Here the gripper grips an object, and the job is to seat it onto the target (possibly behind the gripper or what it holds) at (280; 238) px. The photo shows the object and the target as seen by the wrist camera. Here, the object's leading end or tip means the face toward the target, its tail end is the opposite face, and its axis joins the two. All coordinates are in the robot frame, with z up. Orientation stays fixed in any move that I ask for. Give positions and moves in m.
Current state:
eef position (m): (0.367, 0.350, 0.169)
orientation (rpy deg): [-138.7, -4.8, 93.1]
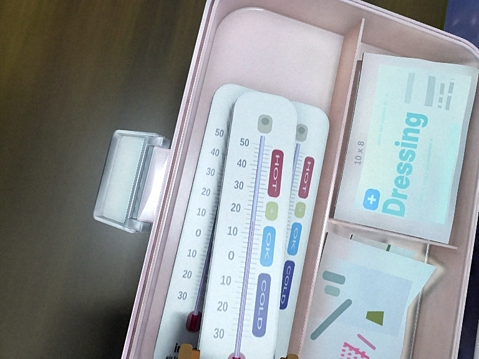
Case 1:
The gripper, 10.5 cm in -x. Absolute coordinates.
(0.262, 0.350, 0.169)
